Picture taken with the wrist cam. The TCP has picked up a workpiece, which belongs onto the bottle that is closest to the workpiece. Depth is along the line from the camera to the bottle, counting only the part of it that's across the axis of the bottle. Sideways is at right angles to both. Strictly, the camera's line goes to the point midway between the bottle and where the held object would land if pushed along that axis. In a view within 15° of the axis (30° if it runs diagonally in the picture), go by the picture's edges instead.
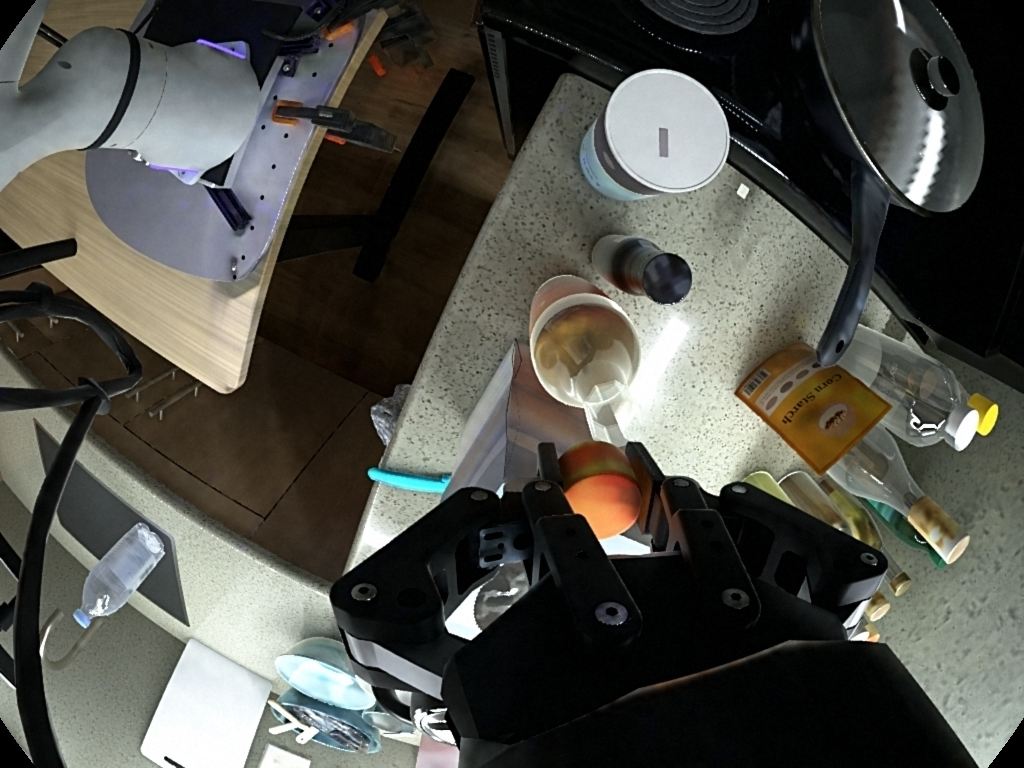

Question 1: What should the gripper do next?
Move the workpiece 16.7 mm to the right and 4.5 mm nearer to the camera. Then push it straight on.

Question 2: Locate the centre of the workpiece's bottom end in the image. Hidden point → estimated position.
(591, 473)

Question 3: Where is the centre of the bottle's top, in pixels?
(617, 423)

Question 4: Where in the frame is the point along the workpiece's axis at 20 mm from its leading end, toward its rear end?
(599, 504)

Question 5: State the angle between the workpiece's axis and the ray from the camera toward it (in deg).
36°

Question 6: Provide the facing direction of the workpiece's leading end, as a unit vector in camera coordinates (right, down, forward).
[0.02, -0.38, 0.92]

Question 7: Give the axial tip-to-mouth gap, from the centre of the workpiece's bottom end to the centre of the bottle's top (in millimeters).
23.0 mm

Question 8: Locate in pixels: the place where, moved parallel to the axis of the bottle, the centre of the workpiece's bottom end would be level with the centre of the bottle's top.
(584, 444)
